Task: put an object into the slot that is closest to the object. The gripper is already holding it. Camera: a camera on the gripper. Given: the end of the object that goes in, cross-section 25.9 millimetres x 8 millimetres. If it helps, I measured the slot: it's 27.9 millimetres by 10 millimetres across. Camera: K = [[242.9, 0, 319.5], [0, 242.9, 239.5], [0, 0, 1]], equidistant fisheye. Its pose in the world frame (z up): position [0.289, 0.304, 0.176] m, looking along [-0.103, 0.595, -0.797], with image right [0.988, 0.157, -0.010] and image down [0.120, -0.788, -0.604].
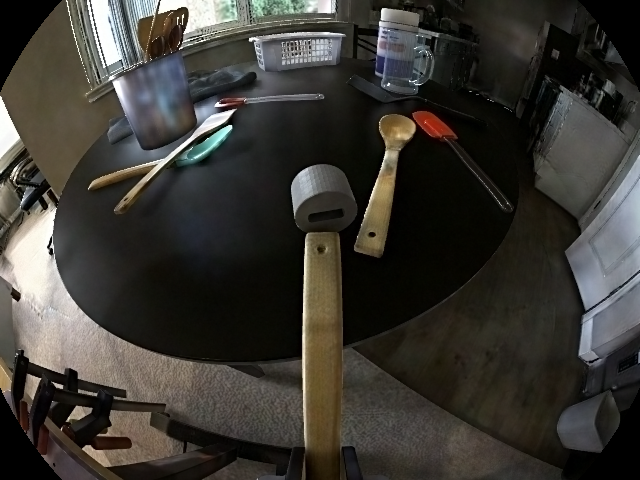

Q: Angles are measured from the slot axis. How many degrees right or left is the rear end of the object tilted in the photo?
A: 10° left.
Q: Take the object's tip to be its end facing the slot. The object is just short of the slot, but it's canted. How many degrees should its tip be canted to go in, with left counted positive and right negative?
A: +10°
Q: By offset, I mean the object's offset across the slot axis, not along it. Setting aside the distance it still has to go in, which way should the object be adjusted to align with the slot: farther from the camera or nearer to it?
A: Nearer
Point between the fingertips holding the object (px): (323, 459)
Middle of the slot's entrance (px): (326, 215)
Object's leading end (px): (322, 234)
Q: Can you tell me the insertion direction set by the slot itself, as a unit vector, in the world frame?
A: [-0.31, 0.95, 0.00]
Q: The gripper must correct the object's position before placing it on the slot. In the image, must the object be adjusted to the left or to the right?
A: To the right
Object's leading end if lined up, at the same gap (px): (328, 222)
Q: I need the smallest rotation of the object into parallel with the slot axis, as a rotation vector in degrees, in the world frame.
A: [0, 0, 10]
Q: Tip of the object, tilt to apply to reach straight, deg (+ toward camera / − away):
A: 2°
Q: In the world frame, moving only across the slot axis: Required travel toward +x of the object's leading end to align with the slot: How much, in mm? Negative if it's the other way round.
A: 4.1
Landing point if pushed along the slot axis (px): (321, 227)
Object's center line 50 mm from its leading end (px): (322, 294)
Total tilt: 10°
